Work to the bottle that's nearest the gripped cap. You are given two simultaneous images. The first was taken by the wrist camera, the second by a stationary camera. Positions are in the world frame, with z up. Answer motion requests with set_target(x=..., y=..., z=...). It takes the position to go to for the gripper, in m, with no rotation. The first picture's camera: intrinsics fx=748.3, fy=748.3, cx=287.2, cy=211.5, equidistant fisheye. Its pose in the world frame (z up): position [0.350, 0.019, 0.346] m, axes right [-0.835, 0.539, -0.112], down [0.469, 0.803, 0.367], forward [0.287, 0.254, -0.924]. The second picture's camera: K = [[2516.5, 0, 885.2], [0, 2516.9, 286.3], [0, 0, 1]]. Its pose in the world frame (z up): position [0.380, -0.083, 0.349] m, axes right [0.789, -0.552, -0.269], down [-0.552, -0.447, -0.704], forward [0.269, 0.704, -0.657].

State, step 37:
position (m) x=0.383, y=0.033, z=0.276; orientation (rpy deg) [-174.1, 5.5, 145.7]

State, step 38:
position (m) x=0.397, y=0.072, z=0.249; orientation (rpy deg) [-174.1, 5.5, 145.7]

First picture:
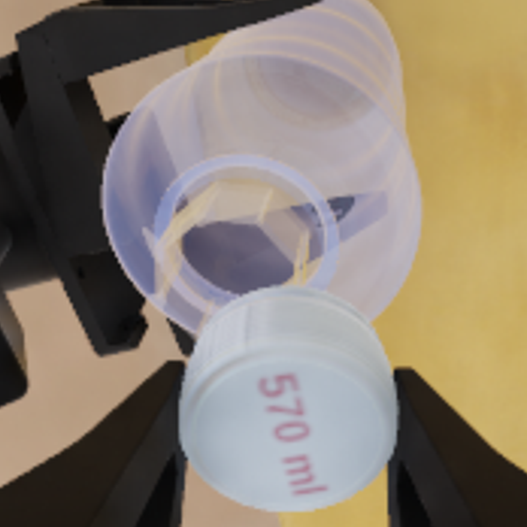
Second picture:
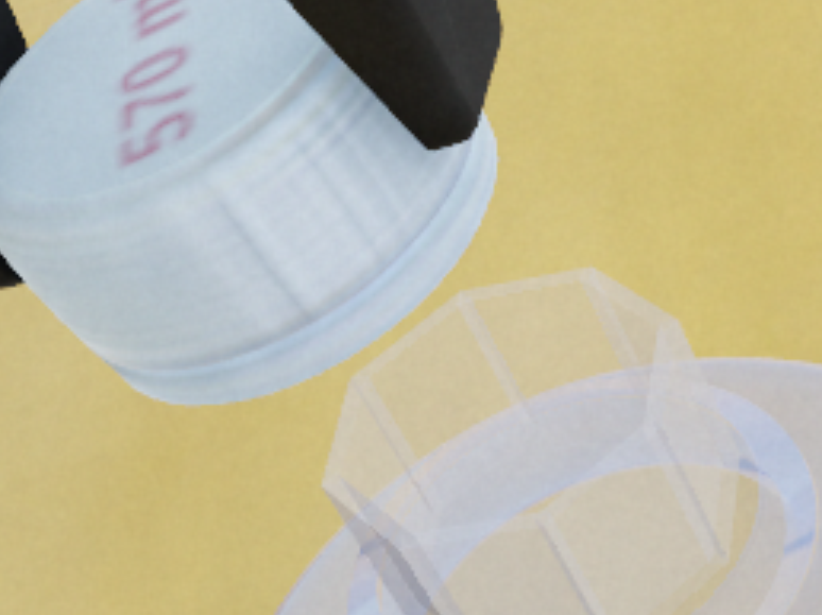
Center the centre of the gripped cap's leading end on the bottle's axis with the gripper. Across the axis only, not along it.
set_target(x=0.402, y=0.057, z=0.249)

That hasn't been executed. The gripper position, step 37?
x=0.383, y=0.033, z=0.276
